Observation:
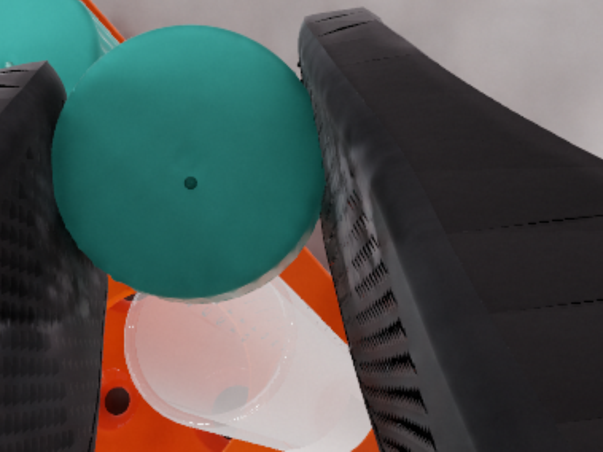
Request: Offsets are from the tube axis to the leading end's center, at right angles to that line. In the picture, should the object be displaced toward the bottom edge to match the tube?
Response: Yes

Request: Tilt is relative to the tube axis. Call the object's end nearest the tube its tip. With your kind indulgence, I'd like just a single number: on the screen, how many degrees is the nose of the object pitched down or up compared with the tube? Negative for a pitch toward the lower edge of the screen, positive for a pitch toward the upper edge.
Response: +11°

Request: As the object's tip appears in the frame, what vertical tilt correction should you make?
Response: Tip tilted down

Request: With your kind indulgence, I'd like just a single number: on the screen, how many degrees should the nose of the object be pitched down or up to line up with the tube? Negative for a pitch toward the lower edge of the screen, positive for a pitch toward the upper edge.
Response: -11°

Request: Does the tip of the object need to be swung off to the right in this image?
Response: Yes.

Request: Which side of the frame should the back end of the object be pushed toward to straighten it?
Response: Left

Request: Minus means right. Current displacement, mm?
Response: -2.8 mm
